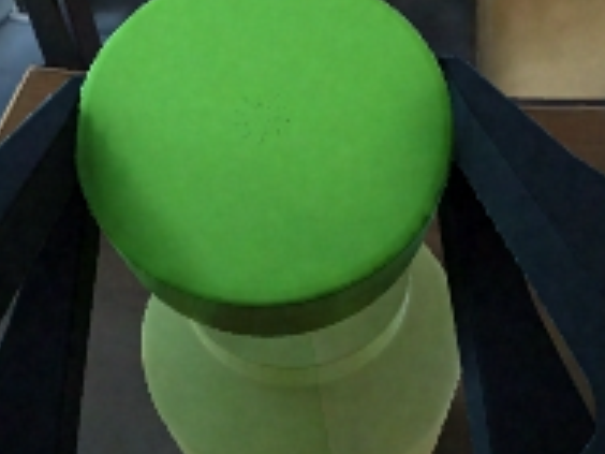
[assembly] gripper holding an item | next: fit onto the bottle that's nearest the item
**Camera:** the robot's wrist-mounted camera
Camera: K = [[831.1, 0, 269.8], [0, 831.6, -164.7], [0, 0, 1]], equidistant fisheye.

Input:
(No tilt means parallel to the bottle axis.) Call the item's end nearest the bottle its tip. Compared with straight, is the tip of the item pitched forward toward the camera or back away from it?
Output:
The tip is pitched back away from the camera.

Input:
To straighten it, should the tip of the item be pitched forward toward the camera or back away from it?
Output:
The tip should be pitched forward toward the camera.

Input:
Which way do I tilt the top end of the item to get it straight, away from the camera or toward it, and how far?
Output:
Away from the camera, 11.8 degrees

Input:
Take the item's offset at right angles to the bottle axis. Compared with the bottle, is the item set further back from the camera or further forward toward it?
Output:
Further forward

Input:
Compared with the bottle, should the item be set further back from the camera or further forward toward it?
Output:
Further back

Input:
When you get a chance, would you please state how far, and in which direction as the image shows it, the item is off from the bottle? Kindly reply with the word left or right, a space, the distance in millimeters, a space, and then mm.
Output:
left 2.5 mm
